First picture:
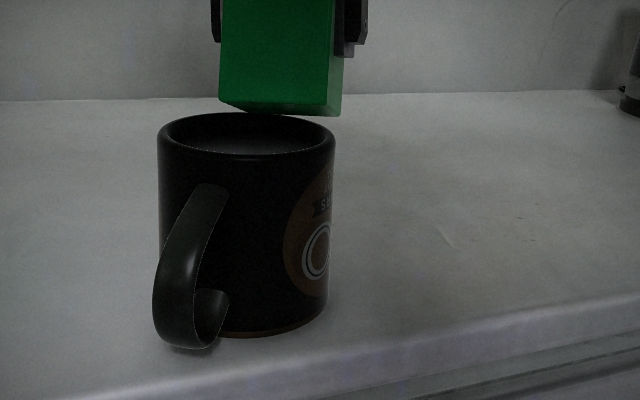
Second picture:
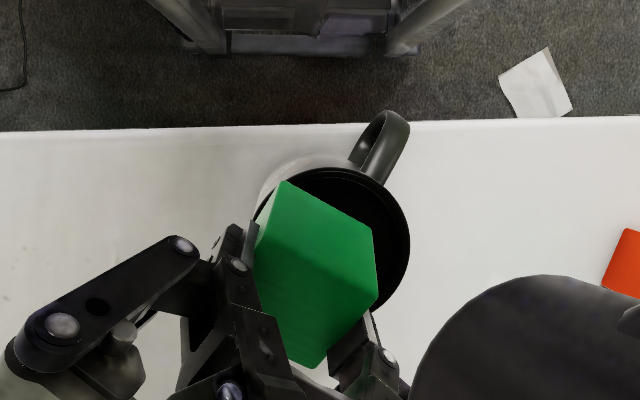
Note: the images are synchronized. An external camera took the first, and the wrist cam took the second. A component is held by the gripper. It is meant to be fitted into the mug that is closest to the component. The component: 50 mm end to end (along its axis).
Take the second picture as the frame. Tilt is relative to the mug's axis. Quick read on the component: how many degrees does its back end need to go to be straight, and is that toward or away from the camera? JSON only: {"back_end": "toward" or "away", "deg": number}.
{"back_end": "toward", "deg": 16}
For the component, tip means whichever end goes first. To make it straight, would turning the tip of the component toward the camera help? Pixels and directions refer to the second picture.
No
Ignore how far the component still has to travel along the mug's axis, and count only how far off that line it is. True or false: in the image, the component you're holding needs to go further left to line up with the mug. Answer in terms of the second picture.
False
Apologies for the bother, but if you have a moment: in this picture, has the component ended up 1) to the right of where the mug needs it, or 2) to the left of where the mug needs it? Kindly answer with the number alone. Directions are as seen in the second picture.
2
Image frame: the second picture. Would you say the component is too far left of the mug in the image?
Yes
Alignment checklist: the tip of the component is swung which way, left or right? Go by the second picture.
right
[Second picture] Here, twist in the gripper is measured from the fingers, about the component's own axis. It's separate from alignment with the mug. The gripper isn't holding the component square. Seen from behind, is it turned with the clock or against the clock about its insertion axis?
It's turned against the clock.
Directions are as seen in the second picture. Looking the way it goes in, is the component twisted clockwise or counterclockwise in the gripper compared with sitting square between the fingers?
It's twisted counterclockwise in the gripper.
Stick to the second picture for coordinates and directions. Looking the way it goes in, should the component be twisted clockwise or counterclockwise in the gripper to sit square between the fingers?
It should be twisted clockwise in the gripper.
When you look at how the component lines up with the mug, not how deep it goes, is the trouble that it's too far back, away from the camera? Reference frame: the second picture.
No
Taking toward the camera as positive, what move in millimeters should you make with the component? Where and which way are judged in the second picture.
-12.1 mm
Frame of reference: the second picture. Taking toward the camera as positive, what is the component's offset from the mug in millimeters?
12.1 mm
